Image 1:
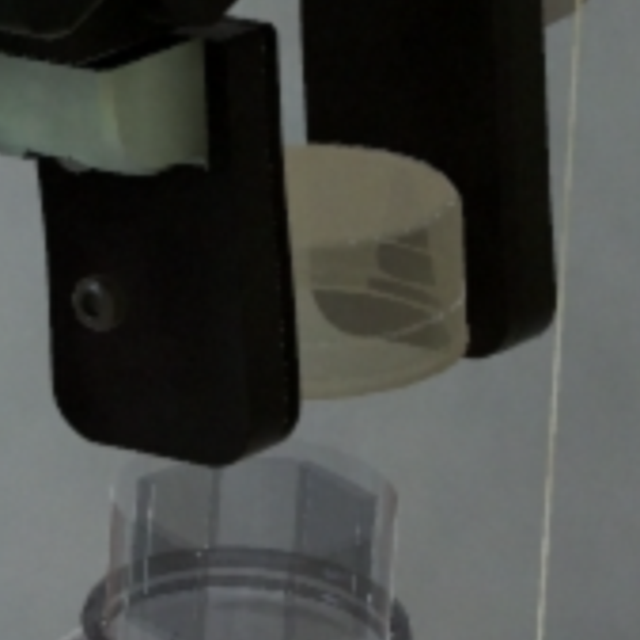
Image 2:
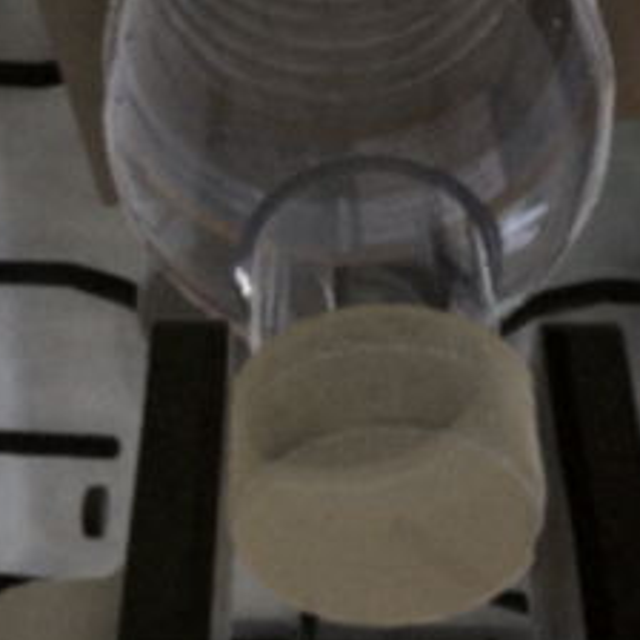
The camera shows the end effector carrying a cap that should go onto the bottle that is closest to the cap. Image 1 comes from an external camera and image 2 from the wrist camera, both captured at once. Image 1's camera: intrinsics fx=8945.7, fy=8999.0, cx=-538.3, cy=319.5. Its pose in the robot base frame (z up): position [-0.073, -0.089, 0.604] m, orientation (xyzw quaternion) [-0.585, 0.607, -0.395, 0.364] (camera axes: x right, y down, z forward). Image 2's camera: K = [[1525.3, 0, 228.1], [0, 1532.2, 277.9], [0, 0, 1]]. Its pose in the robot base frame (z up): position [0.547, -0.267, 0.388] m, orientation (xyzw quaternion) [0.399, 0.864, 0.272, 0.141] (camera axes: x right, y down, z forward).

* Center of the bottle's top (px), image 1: x=254, y=508
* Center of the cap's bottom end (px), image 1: x=304, y=341
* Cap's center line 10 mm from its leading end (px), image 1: x=303, y=229
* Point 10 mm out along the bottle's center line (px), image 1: x=261, y=402
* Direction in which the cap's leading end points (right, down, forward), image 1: [0.04, 0.94, 0.35]
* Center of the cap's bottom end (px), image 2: x=381, y=418
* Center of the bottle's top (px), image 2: x=373, y=336
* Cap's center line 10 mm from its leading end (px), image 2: x=386, y=504
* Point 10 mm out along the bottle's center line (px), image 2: x=378, y=402
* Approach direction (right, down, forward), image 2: [0.03, -0.58, 0.81]
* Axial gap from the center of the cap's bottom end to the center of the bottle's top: 17.1 mm
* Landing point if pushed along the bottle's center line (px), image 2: x=371, y=303
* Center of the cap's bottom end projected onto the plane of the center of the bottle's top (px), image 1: x=292, y=523
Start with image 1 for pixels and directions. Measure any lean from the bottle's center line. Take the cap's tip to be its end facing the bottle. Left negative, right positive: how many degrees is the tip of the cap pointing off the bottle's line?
4°
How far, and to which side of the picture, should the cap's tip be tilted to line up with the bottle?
4° to the left
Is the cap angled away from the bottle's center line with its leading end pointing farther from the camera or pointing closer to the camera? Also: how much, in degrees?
4° closer
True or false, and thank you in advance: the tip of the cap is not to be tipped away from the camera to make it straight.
False
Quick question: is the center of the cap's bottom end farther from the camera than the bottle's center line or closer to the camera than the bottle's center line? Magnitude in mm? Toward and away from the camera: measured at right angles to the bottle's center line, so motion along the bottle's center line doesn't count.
2.4 mm closer
